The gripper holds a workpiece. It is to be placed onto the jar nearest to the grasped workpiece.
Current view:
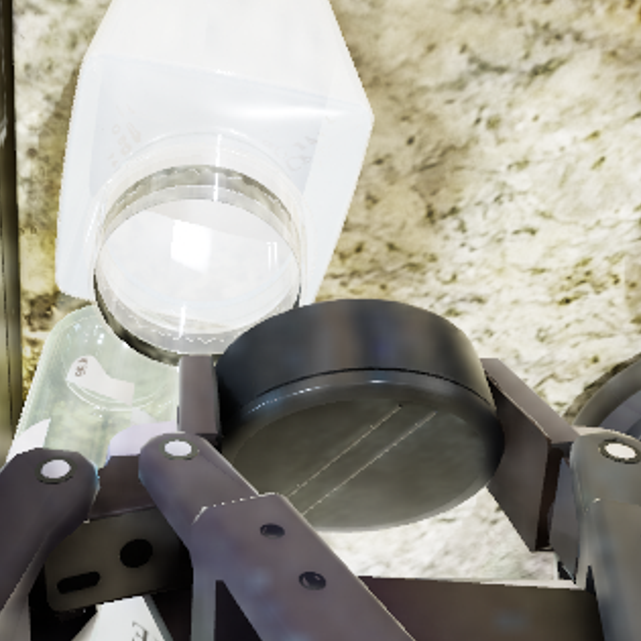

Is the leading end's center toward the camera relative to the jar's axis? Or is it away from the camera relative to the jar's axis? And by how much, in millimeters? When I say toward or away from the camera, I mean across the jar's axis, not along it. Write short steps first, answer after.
Leading end at (341, 384), jar at (196, 290)
Gap along the axis ≈ 16.6 mm
Pushed straight on, it lands at (332, 333)
Its miss has a component of 49.8 px away from the camera
Scale that way ≈ 3.59 px/mm
Offset = 49.8 / 3.59 = 13.9 mm
=> 13.9 mm away

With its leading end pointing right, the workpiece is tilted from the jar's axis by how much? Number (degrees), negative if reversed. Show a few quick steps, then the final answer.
Leading end at (341, 384)
10 mm back along its center line: (348, 426)
If it were straight, that would be at (347, 419)
The difference has a component of 1.3 px right
At about 5.17 px/mm, that's 1.3 / 5.17 = 0.3 mm
Its back end leans asin(0.3 / 10) = 2° that way, so its leading end points left
=> -2

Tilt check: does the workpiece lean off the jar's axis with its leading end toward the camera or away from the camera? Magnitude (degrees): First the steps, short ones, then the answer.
Leading end at (341, 384)
10 mm back along its center line: (348, 426)
If it were straight, that would be at (347, 419)
The difference has a component of 7.8 px away from the camera
At about 3.69 px/mm, that's 7.8 / 3.69 = 2.1 mm
Its back end leans asin(2.1 / 10) = 12° that way, so its leading end points toward the camera
=> 12 degrees toward

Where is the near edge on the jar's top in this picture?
(185, 192)

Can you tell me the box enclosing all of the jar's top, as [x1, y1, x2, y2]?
[87, 193, 307, 373]

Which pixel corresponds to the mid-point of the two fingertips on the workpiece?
(334, 391)
